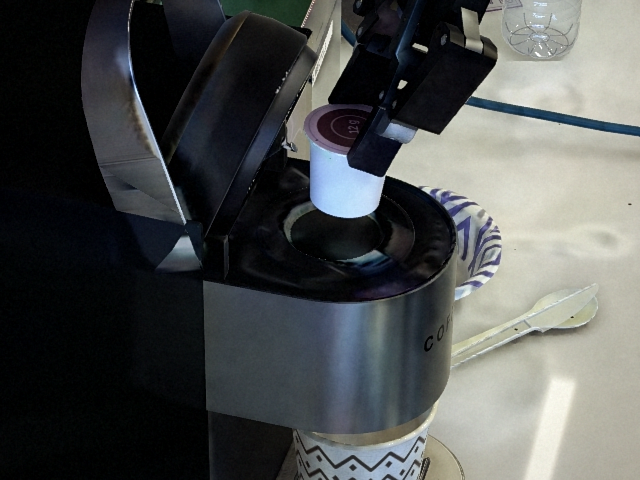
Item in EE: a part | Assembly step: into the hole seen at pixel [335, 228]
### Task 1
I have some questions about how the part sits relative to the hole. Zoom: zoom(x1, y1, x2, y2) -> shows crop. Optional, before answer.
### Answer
zoom(190, 70, 430, 310)
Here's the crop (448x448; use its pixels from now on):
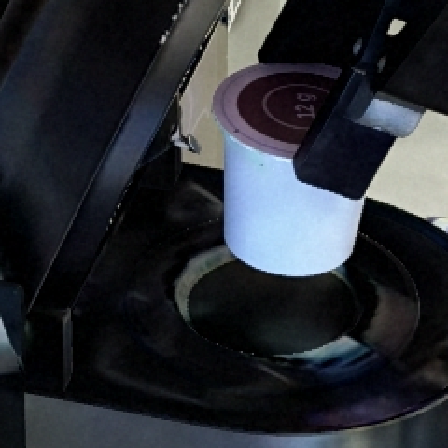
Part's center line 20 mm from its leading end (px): (295, 181)
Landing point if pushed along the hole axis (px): (287, 295)
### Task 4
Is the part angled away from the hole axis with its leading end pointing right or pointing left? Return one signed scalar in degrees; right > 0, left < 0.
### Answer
-4
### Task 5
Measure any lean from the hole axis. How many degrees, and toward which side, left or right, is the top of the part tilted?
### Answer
4 degrees, right
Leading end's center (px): (288, 240)
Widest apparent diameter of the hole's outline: 190 px
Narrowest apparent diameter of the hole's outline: 113 px
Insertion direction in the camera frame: [-0.01, 0.80, 0.60]
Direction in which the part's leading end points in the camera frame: [-0.09, 0.81, 0.58]
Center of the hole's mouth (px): (271, 295)
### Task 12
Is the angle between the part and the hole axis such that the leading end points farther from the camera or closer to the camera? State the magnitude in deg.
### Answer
1 deg closer
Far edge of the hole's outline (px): (272, 239)
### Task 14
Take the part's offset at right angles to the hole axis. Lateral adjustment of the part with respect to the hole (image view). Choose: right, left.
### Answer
Left
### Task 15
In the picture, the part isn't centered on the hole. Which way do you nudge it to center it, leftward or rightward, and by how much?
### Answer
Leftward, 4 mm
